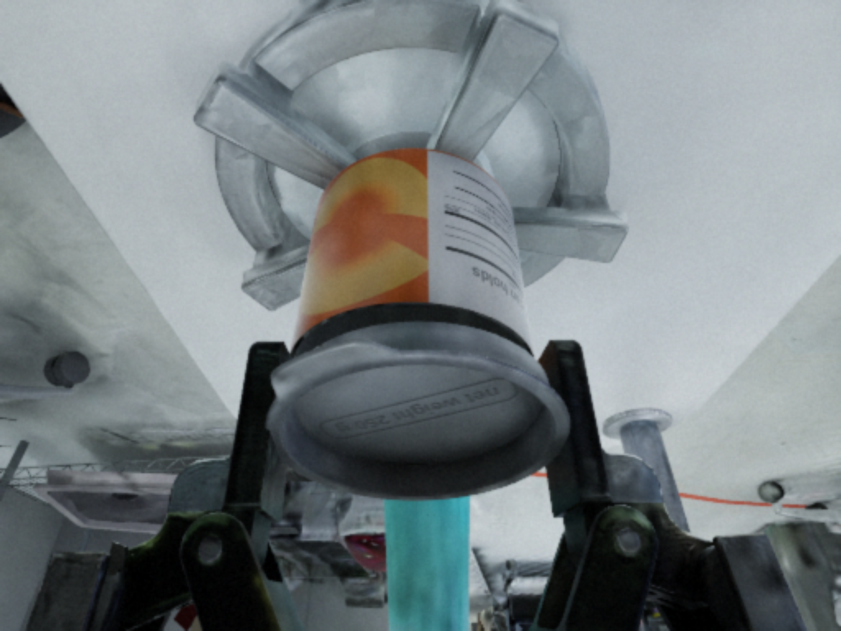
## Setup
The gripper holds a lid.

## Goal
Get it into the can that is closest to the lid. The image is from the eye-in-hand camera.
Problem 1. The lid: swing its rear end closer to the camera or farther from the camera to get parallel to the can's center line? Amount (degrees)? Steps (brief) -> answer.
If it were straight, the lid would be seen about 63° from end-on
It's seen about 59° from end-on
Its rear end leans 63 - 59 = 4° closer to the camera, so its leading end points farther from the camera
Answer: 4 degrees farther

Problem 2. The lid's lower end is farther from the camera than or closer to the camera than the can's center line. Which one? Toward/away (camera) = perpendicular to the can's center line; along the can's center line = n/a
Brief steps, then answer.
Leading end at (417, 405), can at (412, 376)
Gap along the axis ≈ 14.0 mm
Pushed straight in, it lands at (418, 354)
Its miss has a component of 22.0 px closer to the camera
Scale that way ≈ 2.03 px/mm
Offset = 22.0 / 2.03 = 10.8 mm
Answer: closer

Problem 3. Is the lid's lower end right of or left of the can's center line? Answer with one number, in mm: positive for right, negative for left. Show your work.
Leading end at (417, 405), can at (412, 376)
Gap along the axis ≈ 14.0 mm
Pushed straight in, it lands at (418, 354)
Its miss has a component of 5.8 px right
Scale that way ≈ 3.89 px/mm
Offset = 5.8 / 3.89 = 1.5 mm
Answer: 1.5

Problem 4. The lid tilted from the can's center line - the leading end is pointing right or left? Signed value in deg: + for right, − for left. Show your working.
Leading end at (417, 405)
10 mm back along its center line: (418, 444)
If it were straight, that would be at (417, 446)
The difference has a component of 0.5 px right
At about 4.54 px/mm, that's 0.5 / 4.54 = 0.1 mm
Its rear end leans asin(0.1 / 10) = 1° that way, so its leading end points left
Answer: -1

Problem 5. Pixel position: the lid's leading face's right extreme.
(547, 405)

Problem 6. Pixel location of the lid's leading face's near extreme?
(419, 321)

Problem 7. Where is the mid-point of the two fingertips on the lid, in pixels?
(413, 335)

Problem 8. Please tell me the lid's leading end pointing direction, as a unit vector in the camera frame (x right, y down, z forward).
[-0.01, -0.76, 0.66]

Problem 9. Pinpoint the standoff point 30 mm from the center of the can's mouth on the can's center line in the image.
(410, 489)
